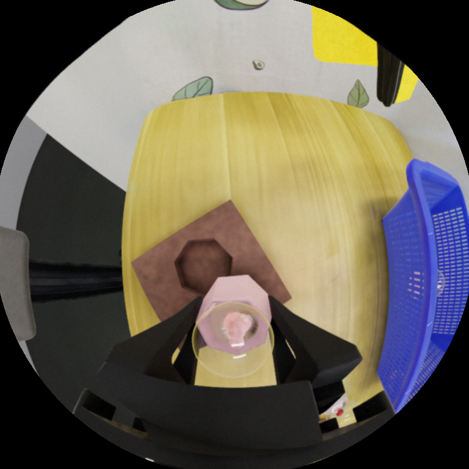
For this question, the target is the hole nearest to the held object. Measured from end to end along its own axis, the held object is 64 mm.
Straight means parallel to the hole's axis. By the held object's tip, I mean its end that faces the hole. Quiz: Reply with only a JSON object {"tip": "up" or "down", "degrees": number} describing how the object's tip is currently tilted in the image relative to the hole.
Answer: {"tip": "up", "degrees": 14}
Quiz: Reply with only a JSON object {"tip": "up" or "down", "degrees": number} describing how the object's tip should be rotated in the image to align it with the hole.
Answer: {"tip": "down", "degrees": 14}
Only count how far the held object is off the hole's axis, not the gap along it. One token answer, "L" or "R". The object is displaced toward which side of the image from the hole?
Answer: R
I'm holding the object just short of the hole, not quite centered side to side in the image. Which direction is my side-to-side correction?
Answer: Leftward.
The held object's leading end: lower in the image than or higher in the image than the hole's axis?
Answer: lower
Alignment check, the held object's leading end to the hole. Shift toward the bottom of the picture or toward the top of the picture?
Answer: up
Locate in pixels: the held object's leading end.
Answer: (236, 303)
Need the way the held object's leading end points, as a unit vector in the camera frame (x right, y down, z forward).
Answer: [0.02, -0.07, 1.00]
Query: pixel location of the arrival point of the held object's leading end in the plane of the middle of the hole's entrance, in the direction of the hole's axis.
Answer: (236, 298)
